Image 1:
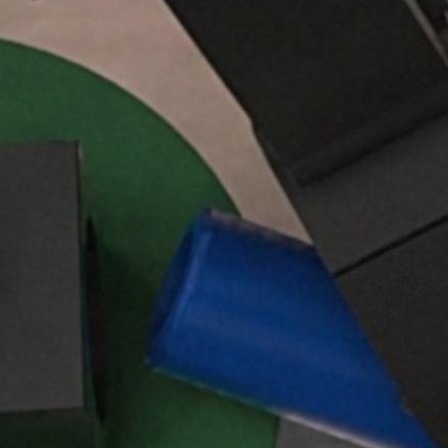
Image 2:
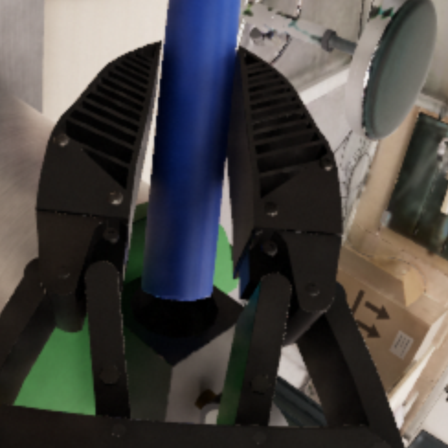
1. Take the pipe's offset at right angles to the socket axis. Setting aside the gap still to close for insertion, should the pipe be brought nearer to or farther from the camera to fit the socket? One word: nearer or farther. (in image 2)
farther
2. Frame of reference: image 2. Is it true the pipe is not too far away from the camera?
Yes
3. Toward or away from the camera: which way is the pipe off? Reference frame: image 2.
Toward the camera
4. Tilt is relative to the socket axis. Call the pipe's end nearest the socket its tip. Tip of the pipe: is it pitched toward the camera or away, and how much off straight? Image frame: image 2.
Toward, 26.1°
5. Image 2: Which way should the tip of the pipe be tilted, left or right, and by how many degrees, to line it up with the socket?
Left, 2.5 degrees
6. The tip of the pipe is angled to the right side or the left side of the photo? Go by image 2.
It is angled to the right side.
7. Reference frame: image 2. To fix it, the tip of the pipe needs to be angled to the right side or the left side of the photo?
It needs to be angled to the left side.
